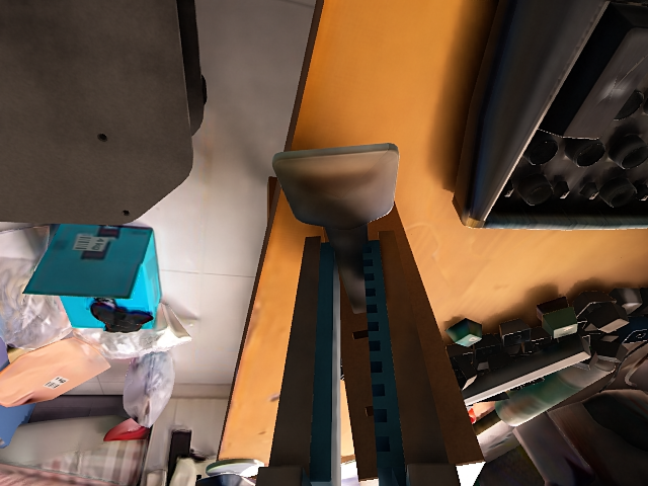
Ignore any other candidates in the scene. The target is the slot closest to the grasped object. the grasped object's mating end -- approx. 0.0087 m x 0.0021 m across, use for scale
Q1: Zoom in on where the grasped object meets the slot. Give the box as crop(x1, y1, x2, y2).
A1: crop(260, 230, 440, 410)
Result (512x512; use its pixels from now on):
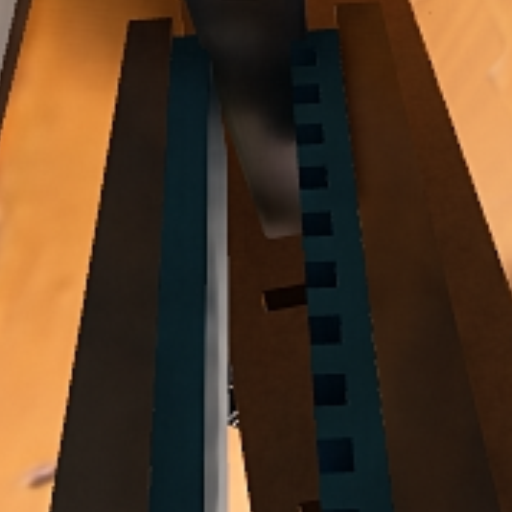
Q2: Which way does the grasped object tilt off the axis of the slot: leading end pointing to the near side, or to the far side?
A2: Far side
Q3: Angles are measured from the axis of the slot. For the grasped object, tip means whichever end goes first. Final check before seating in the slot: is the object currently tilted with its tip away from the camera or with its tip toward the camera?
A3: It is tilted with its tip 4° away from the camera.
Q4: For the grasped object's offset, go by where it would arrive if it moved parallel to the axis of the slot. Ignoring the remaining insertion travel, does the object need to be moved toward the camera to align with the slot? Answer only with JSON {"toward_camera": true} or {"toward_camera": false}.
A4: {"toward_camera": false}
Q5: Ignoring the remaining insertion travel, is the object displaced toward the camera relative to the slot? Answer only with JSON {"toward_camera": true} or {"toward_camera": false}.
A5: {"toward_camera": true}
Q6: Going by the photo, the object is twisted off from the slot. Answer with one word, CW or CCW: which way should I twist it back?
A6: CCW
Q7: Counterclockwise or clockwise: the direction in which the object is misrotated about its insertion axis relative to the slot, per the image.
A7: clockwise
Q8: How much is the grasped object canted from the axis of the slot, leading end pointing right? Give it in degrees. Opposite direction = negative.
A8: -1
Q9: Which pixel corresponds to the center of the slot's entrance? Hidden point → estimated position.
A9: [302, 294]
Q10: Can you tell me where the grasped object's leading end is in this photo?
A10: [290, 230]
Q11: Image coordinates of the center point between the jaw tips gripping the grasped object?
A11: [261, 91]
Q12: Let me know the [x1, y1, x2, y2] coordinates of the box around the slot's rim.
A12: [261, 277, 344, 312]
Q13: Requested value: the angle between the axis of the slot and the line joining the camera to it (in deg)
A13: 29°
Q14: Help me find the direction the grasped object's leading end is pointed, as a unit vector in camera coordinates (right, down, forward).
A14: [0.16, 0.61, 0.78]
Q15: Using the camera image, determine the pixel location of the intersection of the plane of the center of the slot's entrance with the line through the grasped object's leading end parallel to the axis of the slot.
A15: [306, 314]
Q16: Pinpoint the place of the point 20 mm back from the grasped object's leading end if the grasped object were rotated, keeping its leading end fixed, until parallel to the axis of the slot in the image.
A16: [267, 112]
